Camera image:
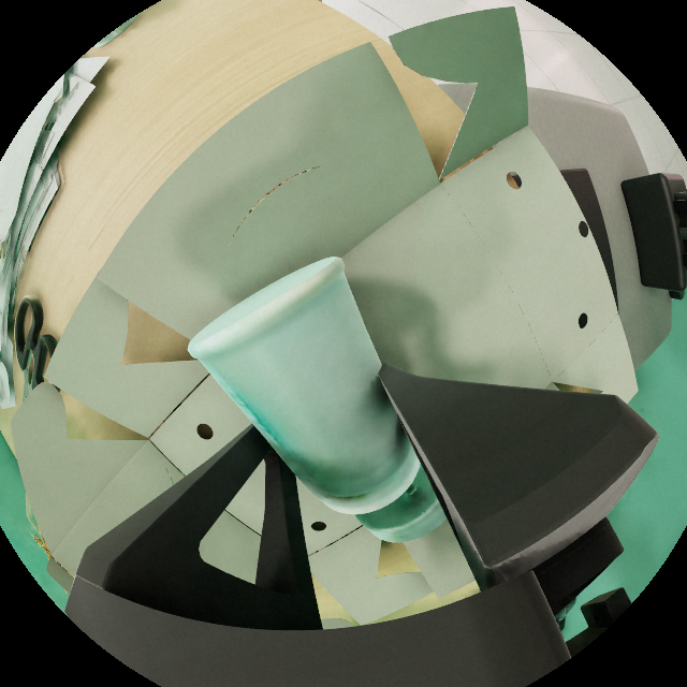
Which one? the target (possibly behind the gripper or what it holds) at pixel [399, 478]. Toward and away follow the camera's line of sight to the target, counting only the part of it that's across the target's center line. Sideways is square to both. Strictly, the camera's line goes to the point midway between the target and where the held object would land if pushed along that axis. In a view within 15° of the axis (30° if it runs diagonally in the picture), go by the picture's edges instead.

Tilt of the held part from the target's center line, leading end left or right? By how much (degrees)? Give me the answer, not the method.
8.5° left
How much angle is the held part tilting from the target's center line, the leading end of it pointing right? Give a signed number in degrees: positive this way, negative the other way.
-8.5
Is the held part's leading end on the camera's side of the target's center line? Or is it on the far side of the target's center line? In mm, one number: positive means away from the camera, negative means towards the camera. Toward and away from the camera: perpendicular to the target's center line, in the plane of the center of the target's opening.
4
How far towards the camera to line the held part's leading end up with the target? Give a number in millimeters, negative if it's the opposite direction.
4
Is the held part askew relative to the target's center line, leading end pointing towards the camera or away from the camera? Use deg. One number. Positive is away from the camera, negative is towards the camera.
14.1
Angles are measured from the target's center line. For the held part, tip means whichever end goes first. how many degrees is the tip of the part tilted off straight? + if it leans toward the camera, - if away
-14.1°
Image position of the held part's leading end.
[365, 463]
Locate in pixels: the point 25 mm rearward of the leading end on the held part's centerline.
[338, 424]
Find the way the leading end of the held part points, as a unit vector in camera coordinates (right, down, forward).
[0.43, 0.82, 0.38]
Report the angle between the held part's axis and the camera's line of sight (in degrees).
43.1
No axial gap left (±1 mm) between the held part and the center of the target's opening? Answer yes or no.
no
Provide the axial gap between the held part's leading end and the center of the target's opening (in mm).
15
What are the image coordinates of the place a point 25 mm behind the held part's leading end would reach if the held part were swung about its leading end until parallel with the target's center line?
[325, 424]
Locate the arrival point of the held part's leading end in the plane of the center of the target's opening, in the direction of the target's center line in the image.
[386, 483]
